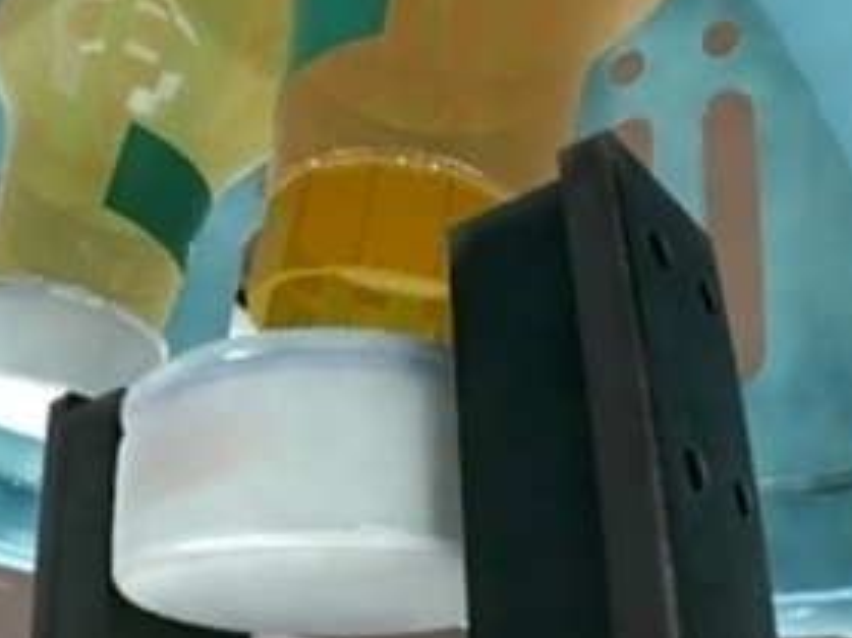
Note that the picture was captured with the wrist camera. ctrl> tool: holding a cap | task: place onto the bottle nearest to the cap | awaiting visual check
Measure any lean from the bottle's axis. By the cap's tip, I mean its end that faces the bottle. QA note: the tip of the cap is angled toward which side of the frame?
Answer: Left
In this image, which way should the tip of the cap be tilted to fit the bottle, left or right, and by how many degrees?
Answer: Right, 10 degrees
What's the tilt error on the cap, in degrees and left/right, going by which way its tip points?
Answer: 10° left
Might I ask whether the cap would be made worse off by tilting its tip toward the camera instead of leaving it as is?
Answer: No
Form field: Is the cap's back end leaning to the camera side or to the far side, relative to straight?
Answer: The back end leans 6° to the camera side.
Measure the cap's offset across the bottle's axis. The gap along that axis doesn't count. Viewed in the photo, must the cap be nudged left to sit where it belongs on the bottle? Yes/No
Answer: No
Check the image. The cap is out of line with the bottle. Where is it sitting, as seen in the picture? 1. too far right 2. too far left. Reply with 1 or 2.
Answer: 2
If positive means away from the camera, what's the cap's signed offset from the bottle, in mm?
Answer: -15 mm
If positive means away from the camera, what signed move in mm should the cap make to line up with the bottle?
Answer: +15 mm
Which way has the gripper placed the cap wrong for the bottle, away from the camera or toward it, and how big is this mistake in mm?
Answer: Toward the camera, 15 mm.
